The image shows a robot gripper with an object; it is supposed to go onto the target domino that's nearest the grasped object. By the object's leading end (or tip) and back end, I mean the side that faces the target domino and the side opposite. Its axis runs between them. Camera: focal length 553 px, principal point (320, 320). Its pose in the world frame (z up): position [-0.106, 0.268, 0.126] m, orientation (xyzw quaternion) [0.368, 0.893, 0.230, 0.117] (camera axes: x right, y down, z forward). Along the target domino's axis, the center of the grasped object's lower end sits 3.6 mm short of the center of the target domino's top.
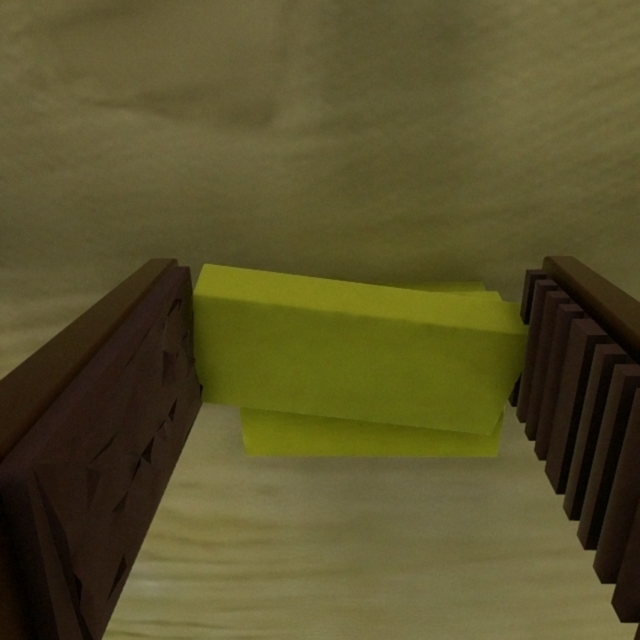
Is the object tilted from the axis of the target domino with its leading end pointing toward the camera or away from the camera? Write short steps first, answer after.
If it were straight, the object would be seen about 32° from end-on
It's seen about 40° from end-on
Its back end leans 40 - 32 = 8° away from the camera, so its leading end points toward the camera
Answer: Toward
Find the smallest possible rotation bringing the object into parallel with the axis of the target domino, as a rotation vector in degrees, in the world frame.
[6, -6, 0]
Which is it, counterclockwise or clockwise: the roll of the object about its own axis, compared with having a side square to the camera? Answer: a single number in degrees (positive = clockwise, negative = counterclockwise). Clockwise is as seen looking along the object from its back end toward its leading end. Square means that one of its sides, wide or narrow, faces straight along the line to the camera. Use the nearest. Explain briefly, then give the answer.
Across its leading end, its midline runs from (203, 319) to (502, 355)
Square to the camera, that would run from (206, 340) to (508, 333)
So it's rolled about 11° clockwise
Answer: 11
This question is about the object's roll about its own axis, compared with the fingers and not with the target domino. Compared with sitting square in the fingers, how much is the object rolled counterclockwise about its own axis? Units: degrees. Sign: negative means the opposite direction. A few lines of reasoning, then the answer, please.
Across its leading end, its midline runs from (203, 319) to (502, 355)
Square in the fingers, that would run from (205, 337) to (508, 337)
So it's rolled about 9° clockwise
Answer: -9
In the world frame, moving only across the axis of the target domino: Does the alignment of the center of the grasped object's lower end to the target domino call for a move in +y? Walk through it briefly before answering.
Move right ≈ 1.9 mm, along [-0.76, 0.65, 0.00]
Move away from the camera ≈ 17.6 mm, along [0.65, 0.76, 0.00]
y: 1.9 × 0.65 + 17.6 × 0.76 = 14.6 mm
Answer: Yes
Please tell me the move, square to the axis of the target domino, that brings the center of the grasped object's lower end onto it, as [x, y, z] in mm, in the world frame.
[10.1, 14.5, 0.0]
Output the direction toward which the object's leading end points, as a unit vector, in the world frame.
[-0.11, -0.11, -0.99]
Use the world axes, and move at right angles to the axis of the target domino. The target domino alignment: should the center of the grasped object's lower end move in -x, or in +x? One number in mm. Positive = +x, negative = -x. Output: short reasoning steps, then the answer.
Move right ≈ 1.9 mm, along [-0.76, 0.65, 0.00]
Move away from the camera ≈ 17.6 mm, along [0.65, 0.76, 0.00]
x: 1.9 × -0.76 + 17.6 × 0.65 = 10.0 mm
Answer: 10.0
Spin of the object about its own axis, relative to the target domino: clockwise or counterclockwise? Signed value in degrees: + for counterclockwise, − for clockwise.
-10
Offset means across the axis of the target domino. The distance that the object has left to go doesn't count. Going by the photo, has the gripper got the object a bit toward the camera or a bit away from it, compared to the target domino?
A bit toward the camera, 17.6 mm.
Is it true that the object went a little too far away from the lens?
No
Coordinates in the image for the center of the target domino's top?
(370, 413)
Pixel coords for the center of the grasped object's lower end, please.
(355, 337)
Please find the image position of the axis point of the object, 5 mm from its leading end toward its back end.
(355, 360)
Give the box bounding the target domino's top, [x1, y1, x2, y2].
[231, 363, 514, 458]
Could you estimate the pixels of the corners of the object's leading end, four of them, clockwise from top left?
(203, 262), (525, 302), (481, 400), (204, 368)
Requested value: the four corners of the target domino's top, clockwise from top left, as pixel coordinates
(231, 364), (514, 363), (498, 458), (244, 457)
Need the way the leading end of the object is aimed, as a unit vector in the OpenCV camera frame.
[0.03, -0.62, 0.78]
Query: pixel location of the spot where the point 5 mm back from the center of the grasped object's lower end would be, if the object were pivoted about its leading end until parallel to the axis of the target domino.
(355, 355)
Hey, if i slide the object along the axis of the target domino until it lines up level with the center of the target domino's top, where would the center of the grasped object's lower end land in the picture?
(354, 325)
